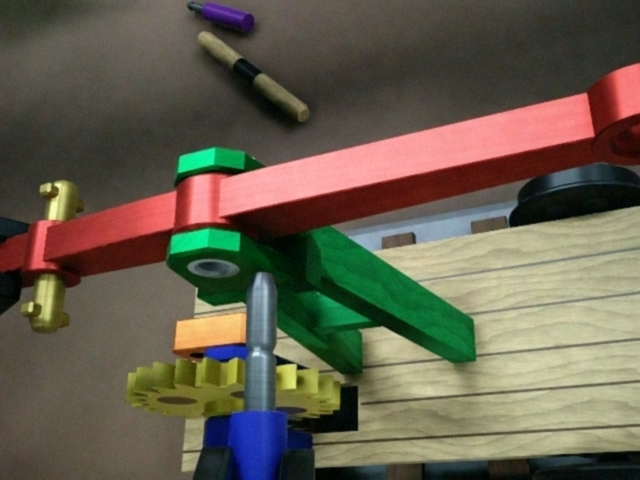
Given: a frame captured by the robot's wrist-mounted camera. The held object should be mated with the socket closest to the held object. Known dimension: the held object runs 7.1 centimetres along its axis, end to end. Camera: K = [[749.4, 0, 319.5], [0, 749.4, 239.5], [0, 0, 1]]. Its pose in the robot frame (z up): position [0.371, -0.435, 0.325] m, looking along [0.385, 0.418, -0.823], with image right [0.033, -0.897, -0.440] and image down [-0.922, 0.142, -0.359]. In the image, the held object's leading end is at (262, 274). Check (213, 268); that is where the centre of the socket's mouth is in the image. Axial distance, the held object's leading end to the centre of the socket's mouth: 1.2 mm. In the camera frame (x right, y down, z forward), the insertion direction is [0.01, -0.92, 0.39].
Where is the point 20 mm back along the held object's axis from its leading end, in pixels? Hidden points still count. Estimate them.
(260, 361)
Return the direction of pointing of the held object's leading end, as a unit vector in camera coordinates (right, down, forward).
[0.00, -0.96, 0.29]
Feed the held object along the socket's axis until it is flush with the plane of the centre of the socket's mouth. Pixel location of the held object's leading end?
(262, 269)
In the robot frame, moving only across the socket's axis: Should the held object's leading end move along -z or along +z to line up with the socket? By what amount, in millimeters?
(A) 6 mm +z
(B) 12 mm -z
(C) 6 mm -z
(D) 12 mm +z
A
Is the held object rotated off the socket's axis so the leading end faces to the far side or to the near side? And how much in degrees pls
near side, 5.8 deg
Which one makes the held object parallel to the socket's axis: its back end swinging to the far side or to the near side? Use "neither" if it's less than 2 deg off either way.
near side
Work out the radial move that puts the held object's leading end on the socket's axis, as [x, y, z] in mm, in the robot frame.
[-0.3, 9.8, 5.7]
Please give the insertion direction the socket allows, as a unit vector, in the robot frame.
[1.00, 0.03, 0.01]
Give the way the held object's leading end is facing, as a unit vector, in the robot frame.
[0.99, -0.01, 0.10]
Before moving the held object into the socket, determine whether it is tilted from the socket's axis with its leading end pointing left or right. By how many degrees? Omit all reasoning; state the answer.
left, 1.4 deg
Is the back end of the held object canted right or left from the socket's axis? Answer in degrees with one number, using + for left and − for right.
-1.4
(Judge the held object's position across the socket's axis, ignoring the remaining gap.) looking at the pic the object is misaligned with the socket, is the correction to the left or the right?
to the left
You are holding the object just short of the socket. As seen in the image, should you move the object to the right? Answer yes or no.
No
